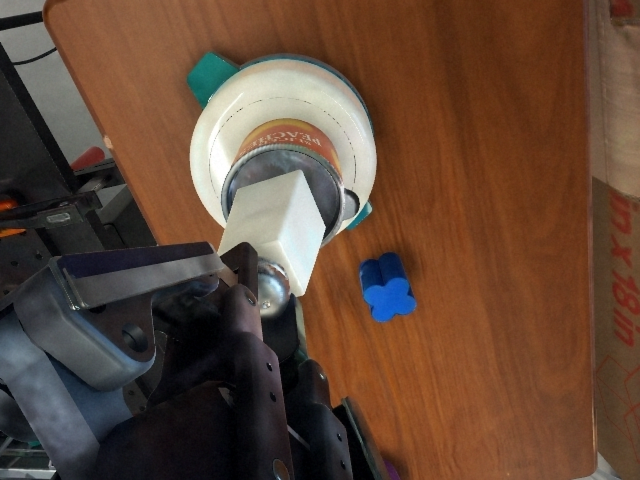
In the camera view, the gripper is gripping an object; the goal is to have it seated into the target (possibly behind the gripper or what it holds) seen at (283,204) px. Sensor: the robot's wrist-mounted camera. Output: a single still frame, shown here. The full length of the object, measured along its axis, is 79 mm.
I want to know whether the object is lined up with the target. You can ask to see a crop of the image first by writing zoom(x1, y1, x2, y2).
zoom(150, 100, 410, 360)
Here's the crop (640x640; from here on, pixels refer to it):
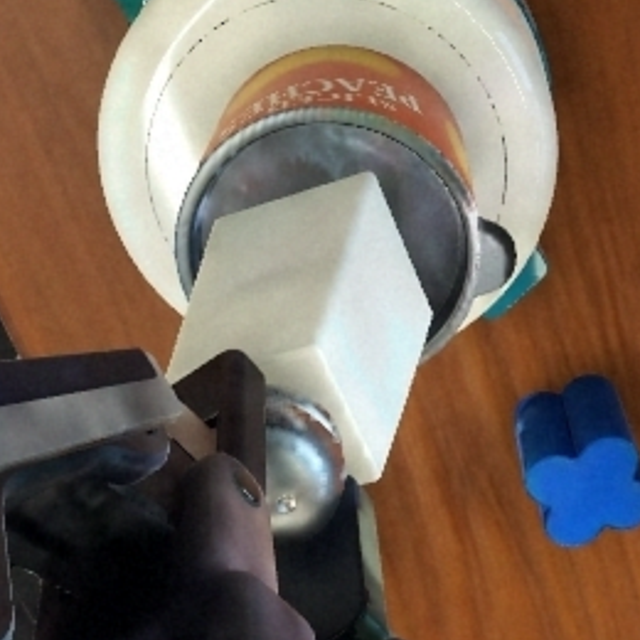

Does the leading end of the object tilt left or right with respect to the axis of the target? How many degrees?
Right, 4 degrees

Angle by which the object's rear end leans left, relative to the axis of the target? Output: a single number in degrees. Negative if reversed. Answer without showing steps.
4

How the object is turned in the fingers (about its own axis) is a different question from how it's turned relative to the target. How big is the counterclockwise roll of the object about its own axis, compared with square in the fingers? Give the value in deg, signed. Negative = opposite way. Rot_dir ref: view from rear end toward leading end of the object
-14

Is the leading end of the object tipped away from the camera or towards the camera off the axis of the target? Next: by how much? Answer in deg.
Towards, 5 degrees

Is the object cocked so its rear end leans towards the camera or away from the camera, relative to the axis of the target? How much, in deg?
Away, 5 degrees
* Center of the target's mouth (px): (329, 258)
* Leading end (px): (325, 267)
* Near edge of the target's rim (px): (346, 124)
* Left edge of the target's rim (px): (190, 239)
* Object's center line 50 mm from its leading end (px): (285, 407)
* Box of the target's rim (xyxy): [191, 123, 466, 378]
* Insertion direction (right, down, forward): [-0.02, -0.46, 0.89]
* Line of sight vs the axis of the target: 23 degrees
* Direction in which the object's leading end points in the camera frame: [0.07, -0.53, 0.85]
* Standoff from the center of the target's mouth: 5.0 mm
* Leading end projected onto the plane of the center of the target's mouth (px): (327, 257)
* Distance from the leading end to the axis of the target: 0.5 mm
